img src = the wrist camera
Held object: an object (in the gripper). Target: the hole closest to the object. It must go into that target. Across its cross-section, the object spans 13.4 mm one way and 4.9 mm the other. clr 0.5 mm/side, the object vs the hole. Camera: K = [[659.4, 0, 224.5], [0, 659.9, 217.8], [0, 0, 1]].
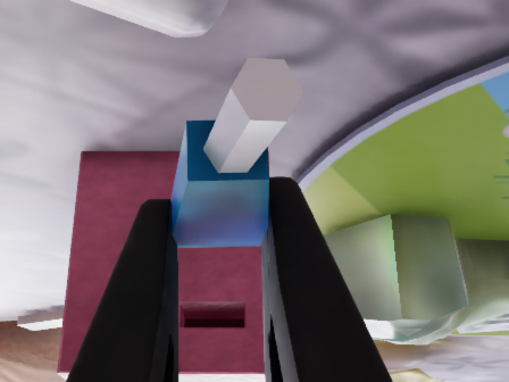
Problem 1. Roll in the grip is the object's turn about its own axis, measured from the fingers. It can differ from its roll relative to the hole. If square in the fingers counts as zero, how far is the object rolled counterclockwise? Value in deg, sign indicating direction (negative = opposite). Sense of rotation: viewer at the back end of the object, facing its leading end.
0
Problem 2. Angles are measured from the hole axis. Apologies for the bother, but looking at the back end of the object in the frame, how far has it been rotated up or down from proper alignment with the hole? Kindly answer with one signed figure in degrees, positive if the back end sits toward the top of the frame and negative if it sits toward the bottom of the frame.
-14°
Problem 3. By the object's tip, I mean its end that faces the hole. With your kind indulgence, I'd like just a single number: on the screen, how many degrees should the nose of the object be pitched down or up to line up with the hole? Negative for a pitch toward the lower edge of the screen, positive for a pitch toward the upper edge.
-14°
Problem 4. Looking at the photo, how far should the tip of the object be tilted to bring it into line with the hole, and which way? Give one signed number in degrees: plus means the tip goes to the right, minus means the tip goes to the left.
3°
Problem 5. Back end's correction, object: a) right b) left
b
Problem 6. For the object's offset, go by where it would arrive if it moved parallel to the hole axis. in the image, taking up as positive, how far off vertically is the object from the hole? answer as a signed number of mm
-4 mm
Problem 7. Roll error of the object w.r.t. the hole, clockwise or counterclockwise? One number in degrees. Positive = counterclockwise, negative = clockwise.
+1
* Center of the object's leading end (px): (217, 230)
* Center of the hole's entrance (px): (212, 314)
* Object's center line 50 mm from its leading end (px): (243, 105)
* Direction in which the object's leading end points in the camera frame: [-0.04, 0.17, 0.98]
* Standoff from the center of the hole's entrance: 57 mm
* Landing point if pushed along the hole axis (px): (222, 332)
